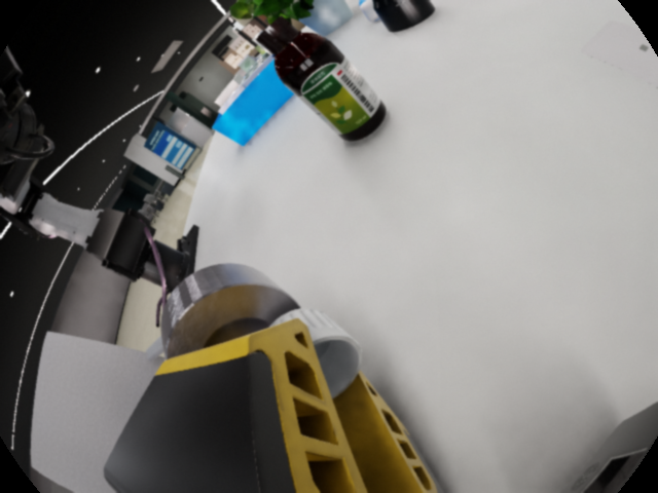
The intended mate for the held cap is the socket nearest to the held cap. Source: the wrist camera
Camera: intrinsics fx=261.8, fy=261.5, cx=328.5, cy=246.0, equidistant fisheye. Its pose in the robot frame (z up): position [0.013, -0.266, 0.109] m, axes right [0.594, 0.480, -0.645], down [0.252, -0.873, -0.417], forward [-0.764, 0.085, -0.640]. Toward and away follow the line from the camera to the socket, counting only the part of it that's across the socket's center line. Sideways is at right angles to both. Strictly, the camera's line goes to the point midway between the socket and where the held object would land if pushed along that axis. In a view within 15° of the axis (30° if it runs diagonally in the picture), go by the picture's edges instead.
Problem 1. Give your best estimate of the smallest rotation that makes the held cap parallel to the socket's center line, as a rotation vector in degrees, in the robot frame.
[0, 8, 4]
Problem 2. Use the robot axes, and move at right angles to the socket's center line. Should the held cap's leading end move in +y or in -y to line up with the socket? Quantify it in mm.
-y, 12.7 mm
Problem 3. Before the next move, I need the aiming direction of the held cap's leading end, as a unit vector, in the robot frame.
[-0.99, 0.07, -0.14]
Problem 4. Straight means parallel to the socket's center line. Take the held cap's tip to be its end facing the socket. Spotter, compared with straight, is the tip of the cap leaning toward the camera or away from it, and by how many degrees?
Away from the camera, 4.8°
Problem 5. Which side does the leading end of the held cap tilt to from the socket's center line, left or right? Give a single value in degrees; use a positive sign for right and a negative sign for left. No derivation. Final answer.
+7.3
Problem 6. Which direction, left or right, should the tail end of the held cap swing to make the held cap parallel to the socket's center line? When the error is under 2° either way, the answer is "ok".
Right
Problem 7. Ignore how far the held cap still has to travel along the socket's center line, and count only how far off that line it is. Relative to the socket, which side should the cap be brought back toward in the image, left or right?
Left
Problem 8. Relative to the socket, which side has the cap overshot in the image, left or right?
Right
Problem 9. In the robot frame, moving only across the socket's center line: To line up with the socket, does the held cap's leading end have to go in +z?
Yes
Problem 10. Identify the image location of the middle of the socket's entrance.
(243, 354)
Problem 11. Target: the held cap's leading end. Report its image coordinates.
(298, 340)
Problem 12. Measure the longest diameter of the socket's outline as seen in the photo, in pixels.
83 px
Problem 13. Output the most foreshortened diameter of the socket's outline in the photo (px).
65 px
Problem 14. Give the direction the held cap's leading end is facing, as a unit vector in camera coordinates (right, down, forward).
[-0.47, -0.25, 0.85]
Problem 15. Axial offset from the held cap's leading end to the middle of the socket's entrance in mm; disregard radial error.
4.1 mm
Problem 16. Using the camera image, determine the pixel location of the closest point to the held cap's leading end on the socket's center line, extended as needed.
(247, 361)
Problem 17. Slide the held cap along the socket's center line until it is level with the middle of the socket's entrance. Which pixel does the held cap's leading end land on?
(292, 335)
